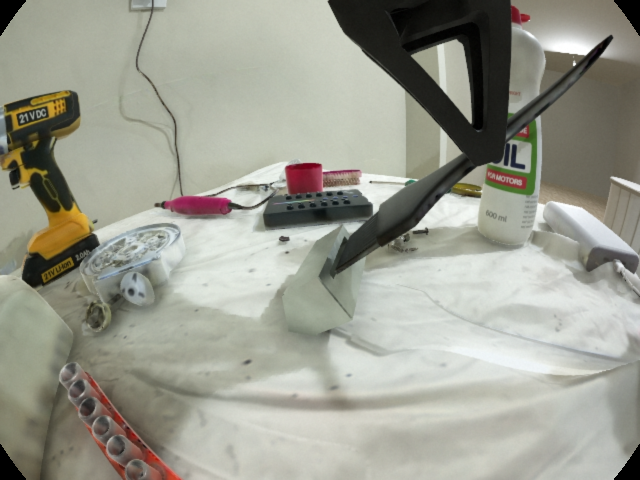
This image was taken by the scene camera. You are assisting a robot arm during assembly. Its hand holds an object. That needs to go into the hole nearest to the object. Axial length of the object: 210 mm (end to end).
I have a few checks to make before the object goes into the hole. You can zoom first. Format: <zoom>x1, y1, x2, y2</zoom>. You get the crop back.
<zoom>250, 0, 630, 380</zoom>
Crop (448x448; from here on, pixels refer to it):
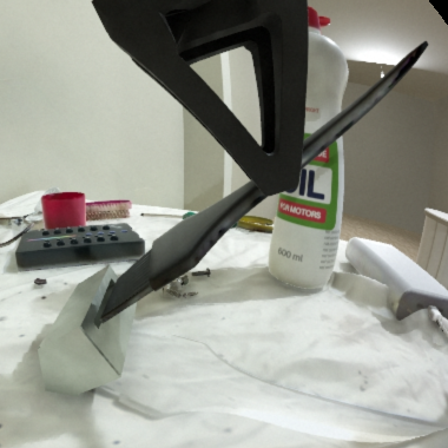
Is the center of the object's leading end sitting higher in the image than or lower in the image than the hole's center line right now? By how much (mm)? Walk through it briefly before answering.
Leading end at [109, 298], hole at [106, 300]
Gap along the axis ≈ 2.0 mm
Pushed straight in, it lands at [106, 300]
Its miss has a component of 0.2 px toward the bottom of the picture
Scale that way ≈ 2.11 px/mm
Offset = 0.2 / 2.11 = 0.1 mm
=> 0.1 mm lower
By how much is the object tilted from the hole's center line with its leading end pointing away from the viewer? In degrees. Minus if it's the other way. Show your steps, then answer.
If it were straight, the object would be seen about 67° from end-on
It's seen about 63° from end-on
Its back end leans 67 - 63 = 4° toward the viewer, so its leading end points away from the viewer
=> 4
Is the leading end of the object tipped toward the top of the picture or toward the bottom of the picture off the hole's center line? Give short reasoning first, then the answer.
Leading end at [109, 298]
50 mm back along its center line: [196, 235]
If it were straight, that would be at [203, 244]
The difference has a component of 11.1 px toward the top of the picture
At about 2.4 px/mm, that's 11.1 / 2.4 = 4.6 mm
Its back end leans asin(4.6 / 50) = 5° that way, so its leading end points toward the bottom of the picture
=> down
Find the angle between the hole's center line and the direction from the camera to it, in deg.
66
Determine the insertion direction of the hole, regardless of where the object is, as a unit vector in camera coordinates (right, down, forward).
[-0.76, 0.47, 0.44]
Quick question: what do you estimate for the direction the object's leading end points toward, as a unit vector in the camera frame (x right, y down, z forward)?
[-0.68, 0.54, 0.49]
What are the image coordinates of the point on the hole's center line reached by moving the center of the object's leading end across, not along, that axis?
[109, 298]
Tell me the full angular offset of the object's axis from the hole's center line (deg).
7
